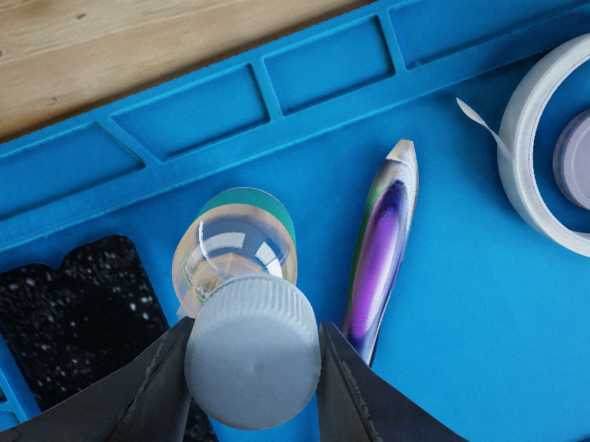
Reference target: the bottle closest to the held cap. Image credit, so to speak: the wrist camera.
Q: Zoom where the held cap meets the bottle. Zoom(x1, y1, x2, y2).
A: zoom(90, 142, 390, 442)
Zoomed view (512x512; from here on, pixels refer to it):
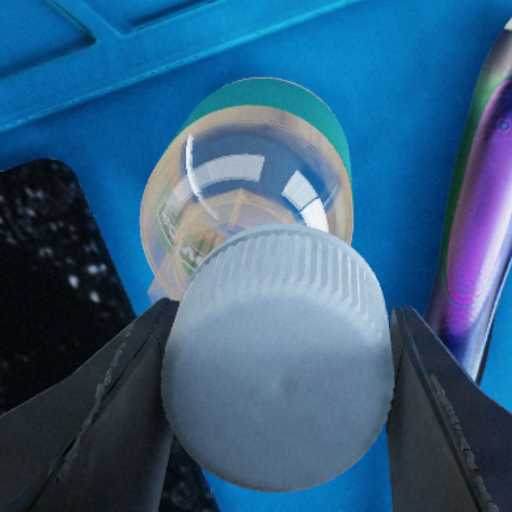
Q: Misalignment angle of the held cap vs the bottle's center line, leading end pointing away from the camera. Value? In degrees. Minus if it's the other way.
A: 0
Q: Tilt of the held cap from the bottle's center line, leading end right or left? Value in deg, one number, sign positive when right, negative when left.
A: 0
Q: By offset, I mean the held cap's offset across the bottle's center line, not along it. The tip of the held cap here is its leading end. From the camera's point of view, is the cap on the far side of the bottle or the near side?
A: The near side
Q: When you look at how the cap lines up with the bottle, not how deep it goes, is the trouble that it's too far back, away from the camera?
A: No
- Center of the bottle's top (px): (227, 297)
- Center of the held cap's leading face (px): (284, 320)
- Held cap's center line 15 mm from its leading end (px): (279, 364)
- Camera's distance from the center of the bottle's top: 16.7 cm
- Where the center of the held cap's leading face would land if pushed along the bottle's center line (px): (287, 289)
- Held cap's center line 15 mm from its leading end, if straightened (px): (279, 364)
